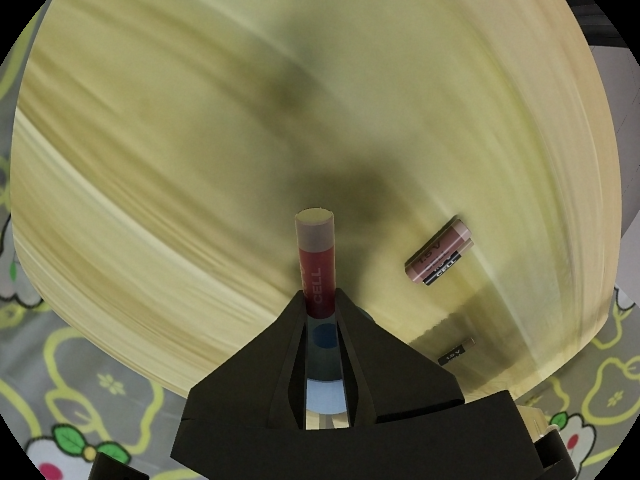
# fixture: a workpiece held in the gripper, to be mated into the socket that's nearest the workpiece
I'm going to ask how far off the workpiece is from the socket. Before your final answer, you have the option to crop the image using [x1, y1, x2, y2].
[210, 210, 400, 400]
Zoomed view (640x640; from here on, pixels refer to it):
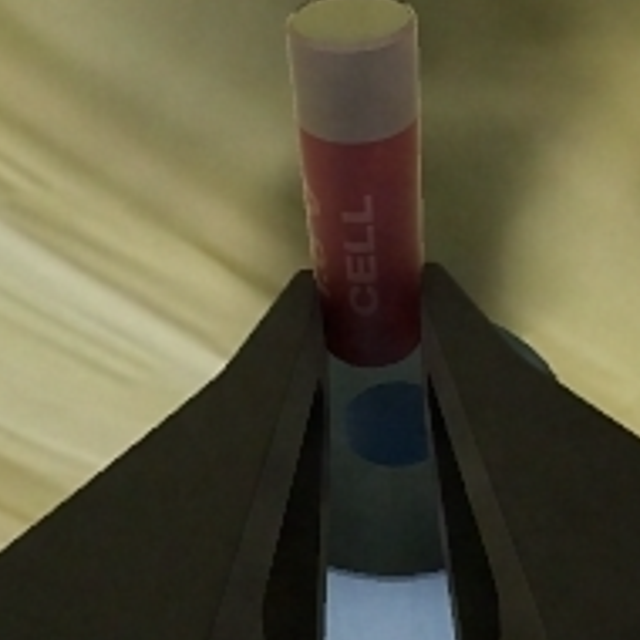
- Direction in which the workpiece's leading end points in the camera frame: [0.05, 0.85, 0.52]
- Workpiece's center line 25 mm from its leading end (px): [363, 201]
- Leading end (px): [373, 338]
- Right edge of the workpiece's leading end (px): [421, 335]
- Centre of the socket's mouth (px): [396, 422]
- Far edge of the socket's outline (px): [394, 381]
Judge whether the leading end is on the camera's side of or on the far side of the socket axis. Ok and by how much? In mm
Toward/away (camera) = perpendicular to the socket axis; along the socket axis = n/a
3 mm to the far side
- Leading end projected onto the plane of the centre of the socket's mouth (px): [377, 409]
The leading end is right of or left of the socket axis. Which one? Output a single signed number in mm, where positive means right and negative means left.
-3
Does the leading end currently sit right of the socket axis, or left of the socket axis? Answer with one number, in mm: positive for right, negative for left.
-3
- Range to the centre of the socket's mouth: 13.3 cm
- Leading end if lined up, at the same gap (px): [393, 351]
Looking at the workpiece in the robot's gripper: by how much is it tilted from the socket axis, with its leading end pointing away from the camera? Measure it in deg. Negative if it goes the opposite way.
0
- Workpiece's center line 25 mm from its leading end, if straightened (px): [364, 200]
